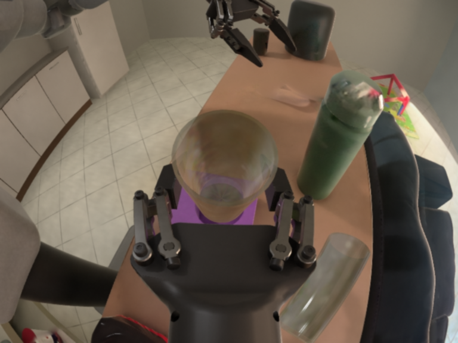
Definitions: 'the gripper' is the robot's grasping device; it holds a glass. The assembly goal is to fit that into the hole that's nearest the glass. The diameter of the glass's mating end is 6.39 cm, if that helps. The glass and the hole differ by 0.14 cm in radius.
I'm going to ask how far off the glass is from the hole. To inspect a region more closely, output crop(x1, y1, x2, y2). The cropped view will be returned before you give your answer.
crop(100, 50, 320, 270)
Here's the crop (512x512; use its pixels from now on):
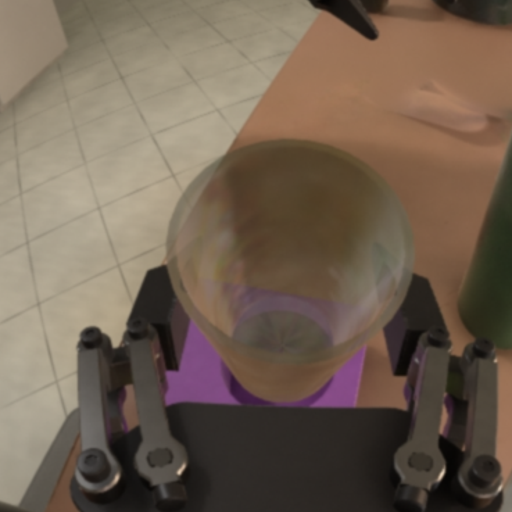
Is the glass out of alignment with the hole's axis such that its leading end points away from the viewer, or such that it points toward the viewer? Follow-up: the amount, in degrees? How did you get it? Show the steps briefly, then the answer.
If it were straight, the glass would be seen about 26° from end-on
It's seen about 13° from end-on
Its rear end leans 26 - 13 = 13° toward the viewer, so its leading end points away from the viewer
Final answer: Away, 13°
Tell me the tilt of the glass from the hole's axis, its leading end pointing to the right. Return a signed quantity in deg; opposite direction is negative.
-3
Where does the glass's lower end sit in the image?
(282, 347)
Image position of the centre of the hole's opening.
(277, 360)
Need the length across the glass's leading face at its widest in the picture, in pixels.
111 px
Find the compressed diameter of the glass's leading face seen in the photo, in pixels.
107 px
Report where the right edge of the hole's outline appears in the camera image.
(335, 351)
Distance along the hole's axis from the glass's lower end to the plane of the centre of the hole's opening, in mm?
11.0 mm
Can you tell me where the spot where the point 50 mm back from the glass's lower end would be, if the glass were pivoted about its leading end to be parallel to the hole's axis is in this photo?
(276, 300)
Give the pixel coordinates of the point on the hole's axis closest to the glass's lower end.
(276, 351)
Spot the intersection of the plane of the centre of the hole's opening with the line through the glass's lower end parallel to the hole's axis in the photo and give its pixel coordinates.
(283, 355)
